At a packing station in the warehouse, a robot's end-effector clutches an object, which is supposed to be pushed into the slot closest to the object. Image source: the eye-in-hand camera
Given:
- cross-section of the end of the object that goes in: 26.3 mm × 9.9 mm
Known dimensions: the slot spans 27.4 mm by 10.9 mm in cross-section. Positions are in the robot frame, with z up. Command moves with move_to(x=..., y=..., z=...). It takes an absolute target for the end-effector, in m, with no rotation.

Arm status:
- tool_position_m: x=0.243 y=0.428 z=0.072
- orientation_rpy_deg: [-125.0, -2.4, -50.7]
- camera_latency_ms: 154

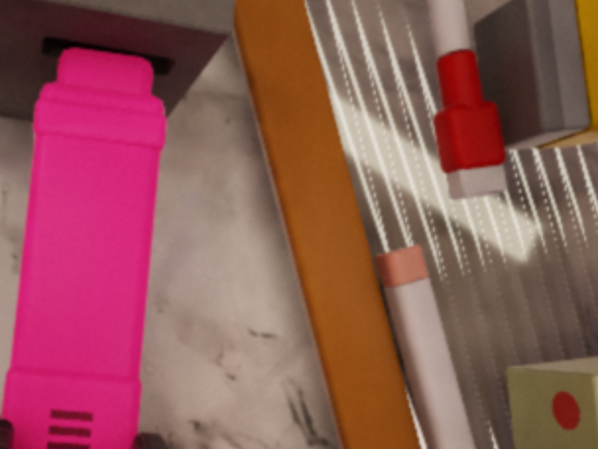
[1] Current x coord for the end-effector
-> 0.243

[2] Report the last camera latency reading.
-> 154 ms
